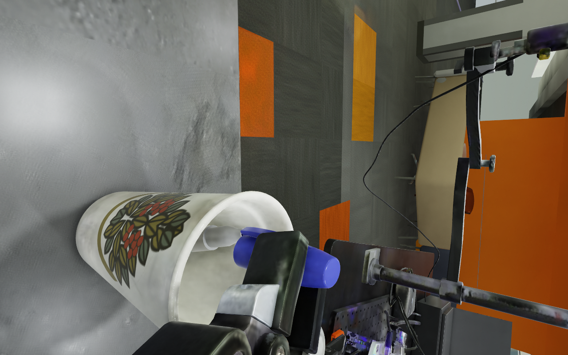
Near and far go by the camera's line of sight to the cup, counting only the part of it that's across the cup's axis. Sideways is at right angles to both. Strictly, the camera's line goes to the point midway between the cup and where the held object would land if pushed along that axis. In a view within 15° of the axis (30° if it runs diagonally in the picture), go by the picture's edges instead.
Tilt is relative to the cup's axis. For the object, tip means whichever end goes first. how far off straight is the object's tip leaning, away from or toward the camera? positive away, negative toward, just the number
+4.4°
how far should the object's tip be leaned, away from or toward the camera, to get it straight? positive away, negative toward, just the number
-4.4°
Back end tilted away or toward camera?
toward
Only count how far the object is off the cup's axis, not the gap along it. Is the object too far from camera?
No
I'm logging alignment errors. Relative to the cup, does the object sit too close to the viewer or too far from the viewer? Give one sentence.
It sits too close to the viewer.
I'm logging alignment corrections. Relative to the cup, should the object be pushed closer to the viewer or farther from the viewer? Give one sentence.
It should be pushed farther from the viewer.
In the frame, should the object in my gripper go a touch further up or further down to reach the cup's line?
down
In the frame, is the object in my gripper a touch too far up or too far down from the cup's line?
up
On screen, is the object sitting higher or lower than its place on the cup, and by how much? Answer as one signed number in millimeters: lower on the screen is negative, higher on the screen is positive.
+12.1 mm
